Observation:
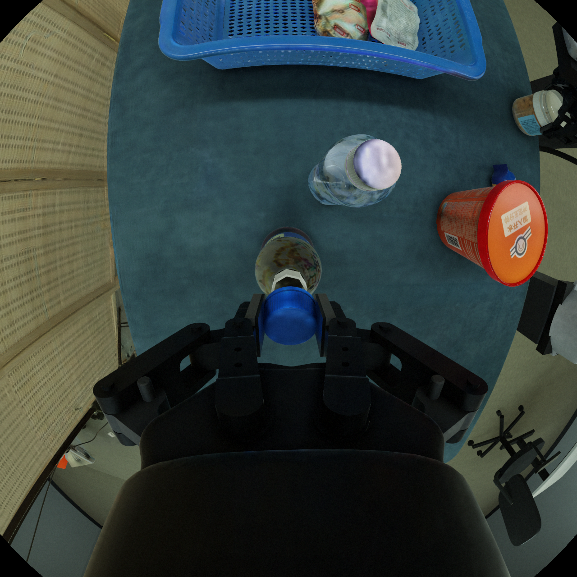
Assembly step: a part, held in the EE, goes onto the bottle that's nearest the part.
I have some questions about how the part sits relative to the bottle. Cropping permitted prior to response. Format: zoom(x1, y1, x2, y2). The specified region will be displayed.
zoom(260, 260, 360, 360)
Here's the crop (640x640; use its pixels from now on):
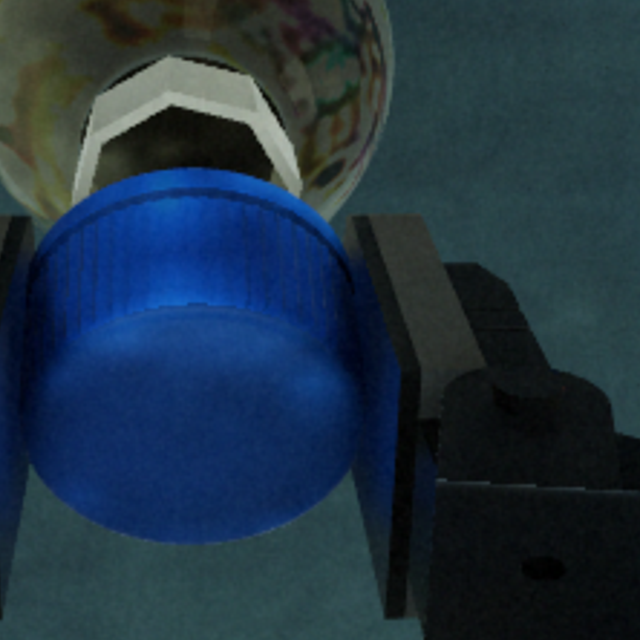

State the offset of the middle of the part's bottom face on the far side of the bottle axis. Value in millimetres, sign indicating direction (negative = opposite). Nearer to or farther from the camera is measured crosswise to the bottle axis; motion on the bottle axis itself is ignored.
0

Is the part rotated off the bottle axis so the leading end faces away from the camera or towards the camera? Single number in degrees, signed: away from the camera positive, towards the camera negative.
-17
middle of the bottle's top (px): (184, 203)
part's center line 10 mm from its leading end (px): (192, 373)
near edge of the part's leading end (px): (183, 165)
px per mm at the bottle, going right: 9.3
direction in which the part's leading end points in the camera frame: [-0.02, -0.59, 0.81]

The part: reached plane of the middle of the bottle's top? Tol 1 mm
no
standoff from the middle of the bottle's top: 27 mm
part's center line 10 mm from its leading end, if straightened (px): (191, 345)
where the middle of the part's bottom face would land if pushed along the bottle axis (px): (185, 201)
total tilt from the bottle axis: 17 degrees
